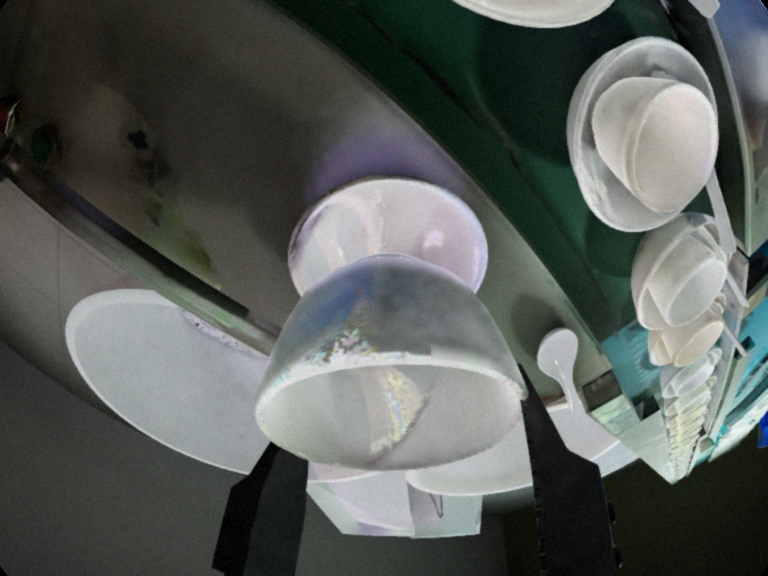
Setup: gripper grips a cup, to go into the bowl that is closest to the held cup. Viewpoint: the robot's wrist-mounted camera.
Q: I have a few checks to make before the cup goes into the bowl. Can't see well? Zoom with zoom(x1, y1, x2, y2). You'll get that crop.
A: zoom(210, 90, 650, 530)
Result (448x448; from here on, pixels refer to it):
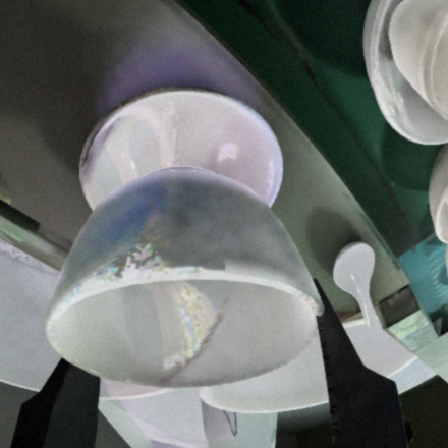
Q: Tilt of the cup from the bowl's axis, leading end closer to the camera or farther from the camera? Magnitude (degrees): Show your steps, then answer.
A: If it were straight, the cup would be seen about 43° from end-on
It's seen about 44° from end-on
Its tail end leans 44 - 43 = 1° farther from the camera, so its leading end points closer to the camera
Answer: closer, 1°
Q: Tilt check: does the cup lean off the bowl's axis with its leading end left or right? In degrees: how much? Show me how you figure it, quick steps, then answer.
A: Leading end at (180, 213)
50 mm back along its center line: (185, 352)
If it were straight, that would be at (184, 351)
The difference has a component of 0.9 px right
At about 4.02 px/mm, that's 0.9 / 4.02 = 0.2 mm
Its tail end leans asin(0.2 / 50) = 0° that way
Answer: 0°
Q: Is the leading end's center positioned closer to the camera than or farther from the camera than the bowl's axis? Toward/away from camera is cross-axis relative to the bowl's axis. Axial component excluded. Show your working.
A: Leading end at (180, 213), bowl at (182, 184)
Gap along the axis ≈ 28.1 mm
Pushed straight in, it lands at (178, 167)
Its miss has a component of 17.9 px closer to the camera
Scale that way ≈ 1.92 px/mm
Offset = 17.9 / 1.92 = 9.3 mm
Answer: closer
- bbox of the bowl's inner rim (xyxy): [84, 93, 277, 248]
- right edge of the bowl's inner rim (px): (277, 181)
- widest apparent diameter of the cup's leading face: 121 px
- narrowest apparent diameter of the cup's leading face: 87 px
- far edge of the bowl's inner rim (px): (184, 249)
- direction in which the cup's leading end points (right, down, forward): [-0.02, -0.67, 0.74]
